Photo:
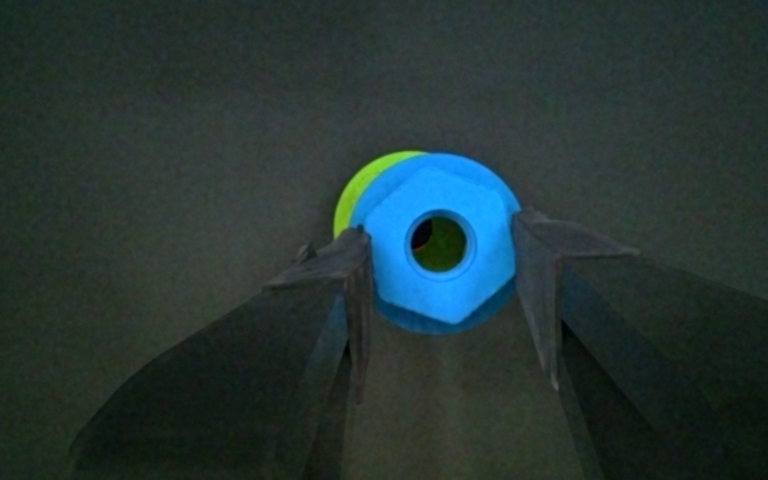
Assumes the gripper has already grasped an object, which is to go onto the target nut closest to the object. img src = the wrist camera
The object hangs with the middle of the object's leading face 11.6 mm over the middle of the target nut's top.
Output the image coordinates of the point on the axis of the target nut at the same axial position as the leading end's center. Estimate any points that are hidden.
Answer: (403, 225)
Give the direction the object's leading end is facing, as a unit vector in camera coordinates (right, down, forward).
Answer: [0.01, -0.02, 1.00]
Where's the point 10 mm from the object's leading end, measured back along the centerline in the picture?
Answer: (439, 245)
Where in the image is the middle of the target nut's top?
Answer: (407, 227)
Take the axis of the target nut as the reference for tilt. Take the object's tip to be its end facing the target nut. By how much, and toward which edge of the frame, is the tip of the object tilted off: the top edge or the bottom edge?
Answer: 2° toward the top edge
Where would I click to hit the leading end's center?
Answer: (436, 244)
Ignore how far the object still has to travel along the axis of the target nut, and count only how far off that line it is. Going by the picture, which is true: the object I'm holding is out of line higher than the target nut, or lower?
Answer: lower
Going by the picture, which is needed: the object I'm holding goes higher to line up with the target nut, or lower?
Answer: higher
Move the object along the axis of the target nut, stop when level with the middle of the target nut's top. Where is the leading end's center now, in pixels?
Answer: (438, 244)
